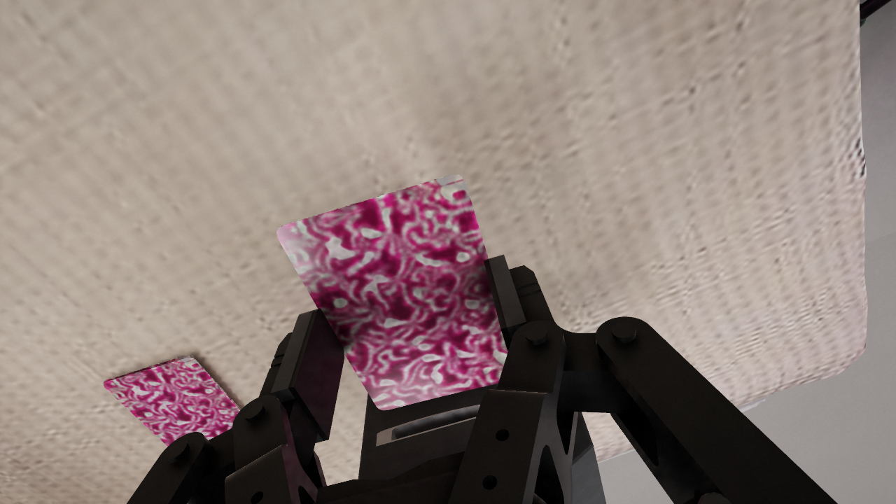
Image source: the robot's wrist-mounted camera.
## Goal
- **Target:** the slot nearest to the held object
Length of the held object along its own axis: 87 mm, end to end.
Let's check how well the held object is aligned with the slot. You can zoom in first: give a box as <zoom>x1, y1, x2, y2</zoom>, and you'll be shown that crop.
<zoom>290, 150, 630, 490</zoom>
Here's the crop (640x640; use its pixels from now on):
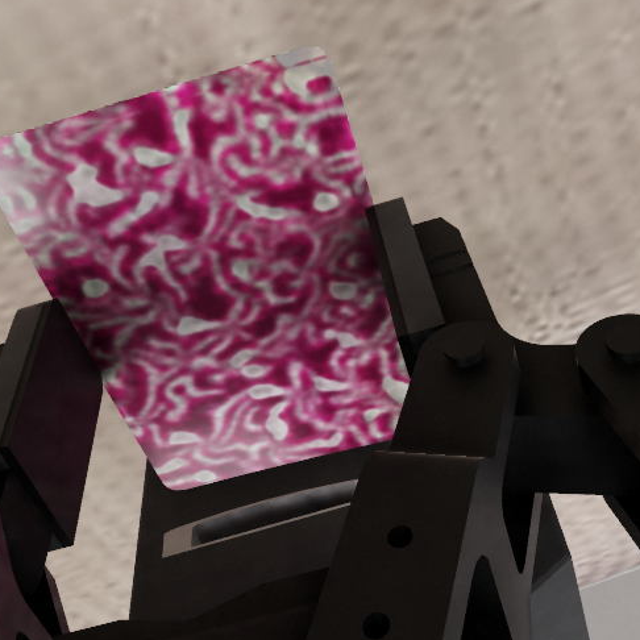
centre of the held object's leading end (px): (302, 460)
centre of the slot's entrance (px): (328, 496)
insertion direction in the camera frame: [0.29, 0.79, 0.53]
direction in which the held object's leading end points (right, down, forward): [0.29, 0.80, 0.53]
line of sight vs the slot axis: 39.4 degrees
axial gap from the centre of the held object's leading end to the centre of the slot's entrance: 17.6 mm
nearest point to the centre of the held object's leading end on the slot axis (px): (305, 444)
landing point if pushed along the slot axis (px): (326, 511)
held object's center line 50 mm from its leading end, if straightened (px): (220, 280)
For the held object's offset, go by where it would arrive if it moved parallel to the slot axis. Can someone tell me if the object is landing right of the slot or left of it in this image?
It's landing left of it.
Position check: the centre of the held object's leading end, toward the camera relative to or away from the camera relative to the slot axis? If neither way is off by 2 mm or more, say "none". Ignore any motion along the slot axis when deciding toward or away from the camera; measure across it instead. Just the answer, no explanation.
toward
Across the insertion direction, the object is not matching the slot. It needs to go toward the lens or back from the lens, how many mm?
Back from the lens, 3.4 mm.
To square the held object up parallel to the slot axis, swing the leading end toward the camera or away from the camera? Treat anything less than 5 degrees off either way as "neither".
neither
